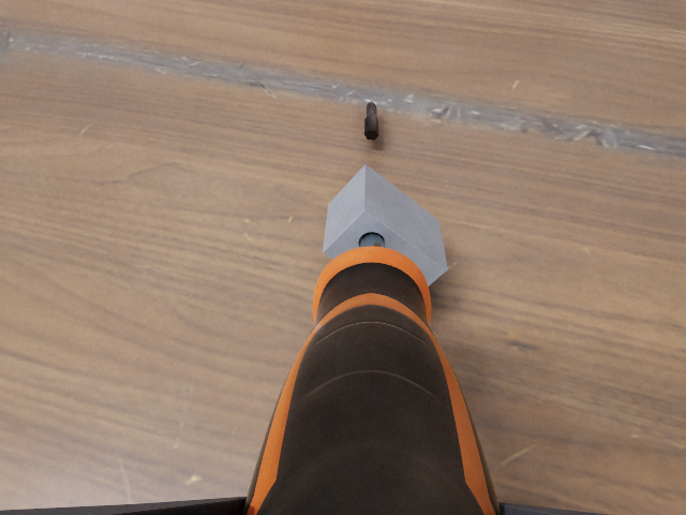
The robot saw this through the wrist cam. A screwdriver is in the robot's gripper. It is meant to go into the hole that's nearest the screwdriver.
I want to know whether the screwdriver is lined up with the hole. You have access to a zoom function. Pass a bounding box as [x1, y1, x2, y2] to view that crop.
[290, 200, 400, 310]
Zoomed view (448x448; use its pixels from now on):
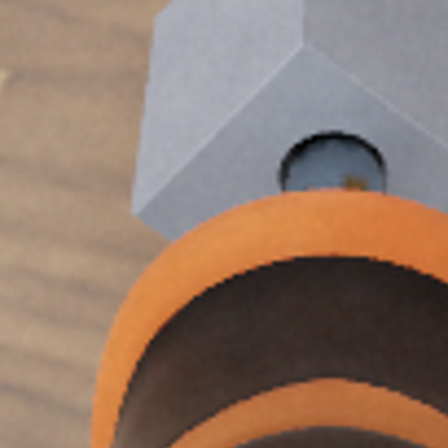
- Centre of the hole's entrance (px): (333, 177)
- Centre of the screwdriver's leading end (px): (334, 182)
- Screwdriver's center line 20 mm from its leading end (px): (334, 259)
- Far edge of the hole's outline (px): (333, 221)
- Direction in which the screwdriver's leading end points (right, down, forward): [0.05, -0.33, 0.94]
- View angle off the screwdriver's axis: 18 degrees
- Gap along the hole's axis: 1.1 mm
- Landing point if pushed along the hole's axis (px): (334, 175)
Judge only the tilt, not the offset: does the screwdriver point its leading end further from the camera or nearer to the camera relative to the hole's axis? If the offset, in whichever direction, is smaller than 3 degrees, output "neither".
Further
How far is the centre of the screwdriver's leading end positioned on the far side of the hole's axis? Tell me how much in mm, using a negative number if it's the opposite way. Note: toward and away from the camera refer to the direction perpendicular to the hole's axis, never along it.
-0.2
